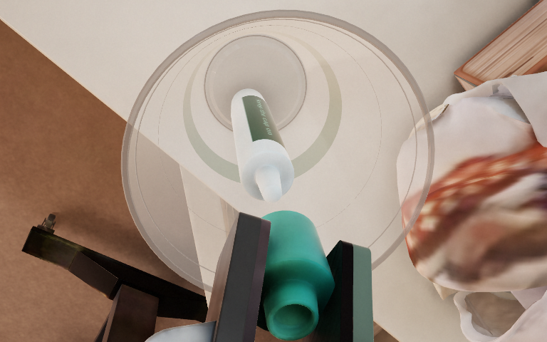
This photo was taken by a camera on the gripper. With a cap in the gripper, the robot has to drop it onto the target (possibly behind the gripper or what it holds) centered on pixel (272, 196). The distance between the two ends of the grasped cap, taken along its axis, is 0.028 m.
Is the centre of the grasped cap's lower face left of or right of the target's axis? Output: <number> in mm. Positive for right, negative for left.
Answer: -1
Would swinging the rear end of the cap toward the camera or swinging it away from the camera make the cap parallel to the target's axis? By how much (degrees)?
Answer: 3 degrees toward
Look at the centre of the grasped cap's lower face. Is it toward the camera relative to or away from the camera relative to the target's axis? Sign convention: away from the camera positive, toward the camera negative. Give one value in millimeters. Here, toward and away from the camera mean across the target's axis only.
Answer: -4
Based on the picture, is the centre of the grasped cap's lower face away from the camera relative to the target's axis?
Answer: No
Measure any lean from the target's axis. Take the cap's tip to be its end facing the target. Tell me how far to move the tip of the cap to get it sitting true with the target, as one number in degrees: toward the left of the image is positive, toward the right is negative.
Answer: 3°
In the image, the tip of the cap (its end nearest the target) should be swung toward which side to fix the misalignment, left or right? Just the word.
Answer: left
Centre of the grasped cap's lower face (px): (281,241)
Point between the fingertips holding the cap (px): (290,253)
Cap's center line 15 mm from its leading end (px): (286,280)
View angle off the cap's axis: 34 degrees
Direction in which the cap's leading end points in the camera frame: [-0.07, -0.44, 0.90]
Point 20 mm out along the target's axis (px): (280,227)
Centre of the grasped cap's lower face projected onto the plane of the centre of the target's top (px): (268,185)
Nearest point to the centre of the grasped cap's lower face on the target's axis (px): (286,253)
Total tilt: 4 degrees
